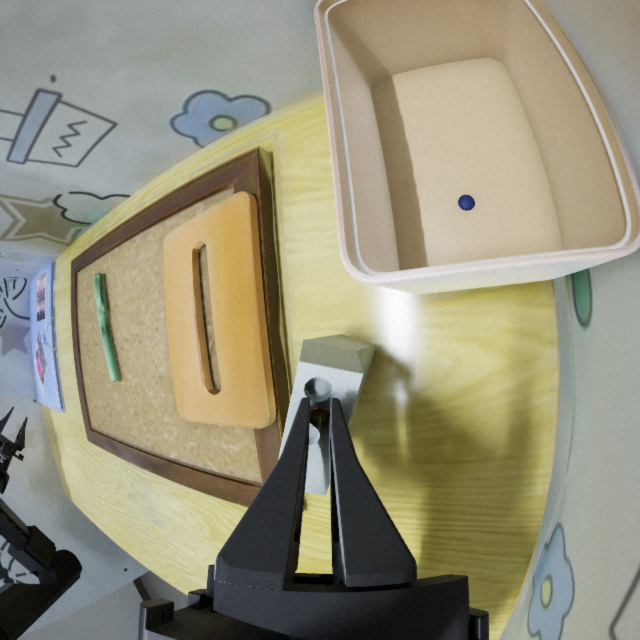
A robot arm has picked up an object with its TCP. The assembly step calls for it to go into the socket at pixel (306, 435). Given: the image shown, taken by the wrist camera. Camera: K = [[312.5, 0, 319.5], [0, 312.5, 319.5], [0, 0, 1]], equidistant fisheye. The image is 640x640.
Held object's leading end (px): [319, 414]
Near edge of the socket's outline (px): [307, 424]
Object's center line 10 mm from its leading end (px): [319, 429]
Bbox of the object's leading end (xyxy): [308, 405, 330, 422]
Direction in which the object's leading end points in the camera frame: [0.01, -0.38, 0.92]
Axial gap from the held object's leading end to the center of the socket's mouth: 3 mm
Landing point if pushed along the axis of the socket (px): [319, 411]
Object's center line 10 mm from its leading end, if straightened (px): [319, 426]
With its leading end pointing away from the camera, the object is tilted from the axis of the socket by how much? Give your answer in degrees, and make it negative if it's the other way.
-9
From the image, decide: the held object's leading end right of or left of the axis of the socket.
Right
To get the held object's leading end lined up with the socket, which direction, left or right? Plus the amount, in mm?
6 mm left
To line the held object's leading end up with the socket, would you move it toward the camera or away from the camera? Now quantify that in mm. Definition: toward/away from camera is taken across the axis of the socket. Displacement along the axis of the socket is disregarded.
14 mm away
